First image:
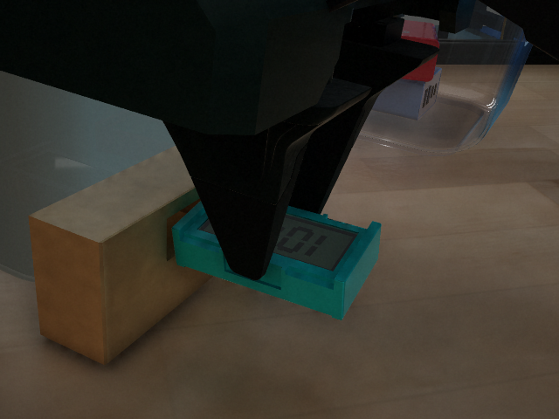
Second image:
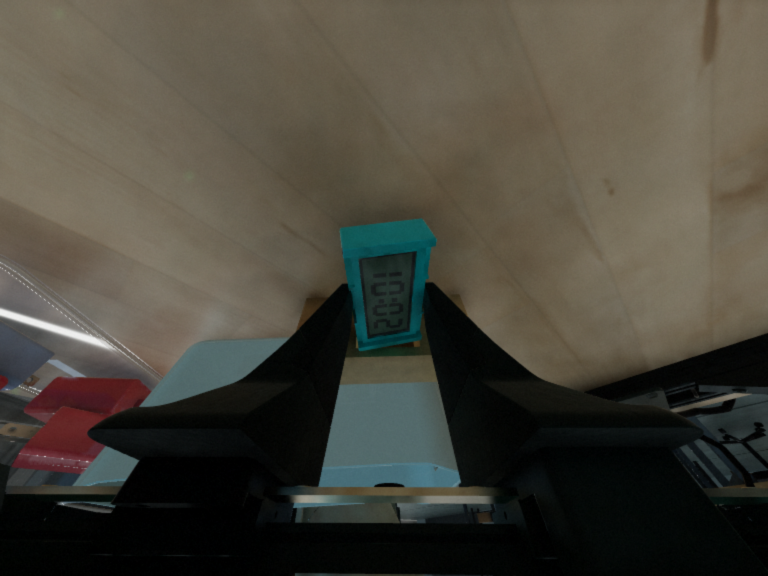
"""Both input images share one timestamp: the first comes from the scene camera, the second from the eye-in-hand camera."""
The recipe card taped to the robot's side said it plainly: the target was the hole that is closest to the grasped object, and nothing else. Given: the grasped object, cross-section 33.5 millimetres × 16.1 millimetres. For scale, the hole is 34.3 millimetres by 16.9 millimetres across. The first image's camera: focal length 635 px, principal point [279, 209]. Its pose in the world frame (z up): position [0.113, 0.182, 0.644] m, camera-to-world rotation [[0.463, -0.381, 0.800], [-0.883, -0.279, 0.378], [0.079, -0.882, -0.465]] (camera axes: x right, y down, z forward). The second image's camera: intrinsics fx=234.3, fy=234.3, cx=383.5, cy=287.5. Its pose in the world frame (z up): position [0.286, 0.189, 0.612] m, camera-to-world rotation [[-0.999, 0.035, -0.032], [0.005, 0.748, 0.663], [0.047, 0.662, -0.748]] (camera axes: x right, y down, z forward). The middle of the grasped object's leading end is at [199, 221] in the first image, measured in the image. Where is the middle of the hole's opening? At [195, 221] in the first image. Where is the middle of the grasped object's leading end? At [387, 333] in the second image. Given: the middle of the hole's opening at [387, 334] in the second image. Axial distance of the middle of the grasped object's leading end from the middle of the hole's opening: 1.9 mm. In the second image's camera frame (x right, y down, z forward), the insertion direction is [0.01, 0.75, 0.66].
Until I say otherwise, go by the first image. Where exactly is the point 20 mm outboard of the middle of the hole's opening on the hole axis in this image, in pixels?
[242, 238]
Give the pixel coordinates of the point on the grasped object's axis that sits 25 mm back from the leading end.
[260, 239]
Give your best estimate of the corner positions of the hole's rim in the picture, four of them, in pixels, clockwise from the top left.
[166, 218], [221, 184], [219, 224], [166, 262]
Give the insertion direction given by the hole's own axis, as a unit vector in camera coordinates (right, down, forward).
[-0.88, -0.28, 0.38]
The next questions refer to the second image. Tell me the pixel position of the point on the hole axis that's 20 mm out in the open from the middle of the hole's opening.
[387, 309]
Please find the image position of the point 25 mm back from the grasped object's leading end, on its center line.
[387, 302]
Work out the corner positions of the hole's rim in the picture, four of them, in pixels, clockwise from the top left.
[357, 323], [416, 322], [420, 346], [355, 348]
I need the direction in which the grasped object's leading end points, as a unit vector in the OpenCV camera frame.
[0.02, 0.73, 0.68]
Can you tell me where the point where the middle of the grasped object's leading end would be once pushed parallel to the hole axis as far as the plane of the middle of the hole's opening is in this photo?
[387, 335]
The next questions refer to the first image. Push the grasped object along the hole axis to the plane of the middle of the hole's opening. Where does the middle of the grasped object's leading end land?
[195, 219]
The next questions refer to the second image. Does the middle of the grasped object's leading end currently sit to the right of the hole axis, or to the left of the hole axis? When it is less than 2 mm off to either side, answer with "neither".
neither
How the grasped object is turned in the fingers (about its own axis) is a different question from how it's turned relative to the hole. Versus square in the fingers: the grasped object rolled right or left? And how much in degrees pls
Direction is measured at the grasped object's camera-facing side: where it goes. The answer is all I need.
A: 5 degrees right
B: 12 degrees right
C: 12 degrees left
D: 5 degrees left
B
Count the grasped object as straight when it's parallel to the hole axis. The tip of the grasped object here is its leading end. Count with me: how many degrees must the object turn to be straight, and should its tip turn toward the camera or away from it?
2 degrees, toward the camera.
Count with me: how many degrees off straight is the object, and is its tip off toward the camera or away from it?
2 degrees, away from the camera.
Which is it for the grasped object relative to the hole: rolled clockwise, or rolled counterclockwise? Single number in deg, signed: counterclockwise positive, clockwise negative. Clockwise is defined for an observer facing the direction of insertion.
10
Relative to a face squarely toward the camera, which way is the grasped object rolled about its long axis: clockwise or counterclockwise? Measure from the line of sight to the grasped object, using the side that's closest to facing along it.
Counterclockwise
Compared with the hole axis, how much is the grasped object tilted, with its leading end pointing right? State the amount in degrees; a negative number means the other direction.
1
